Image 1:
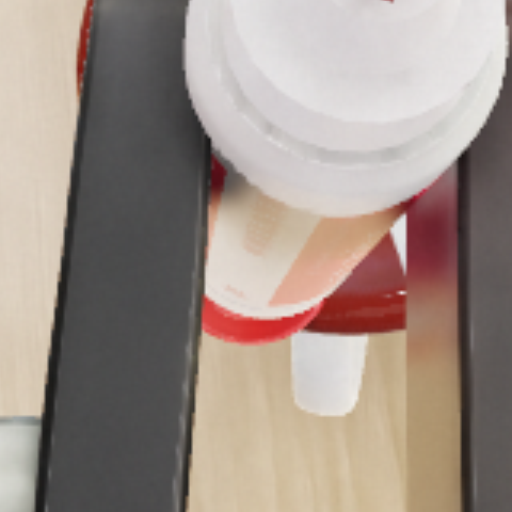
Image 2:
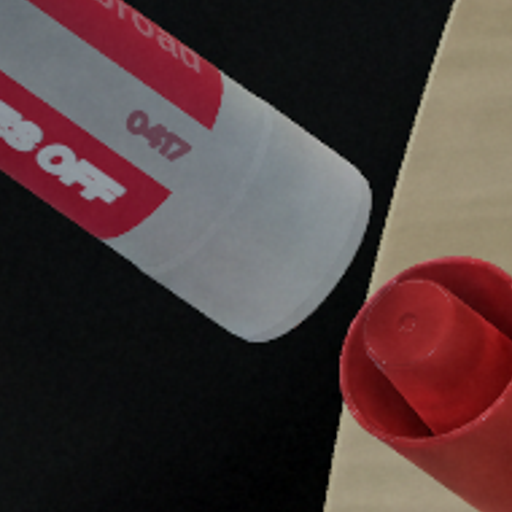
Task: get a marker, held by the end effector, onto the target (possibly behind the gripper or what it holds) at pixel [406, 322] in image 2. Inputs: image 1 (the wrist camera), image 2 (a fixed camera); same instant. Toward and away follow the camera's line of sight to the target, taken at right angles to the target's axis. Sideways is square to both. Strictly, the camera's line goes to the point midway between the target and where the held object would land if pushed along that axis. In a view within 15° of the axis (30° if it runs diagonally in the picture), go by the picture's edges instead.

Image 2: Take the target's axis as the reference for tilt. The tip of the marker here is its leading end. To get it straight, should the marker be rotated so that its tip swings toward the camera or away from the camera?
Away from the camera

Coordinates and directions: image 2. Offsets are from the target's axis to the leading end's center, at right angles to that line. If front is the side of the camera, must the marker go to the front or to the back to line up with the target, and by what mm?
To the front, 8.3 mm.
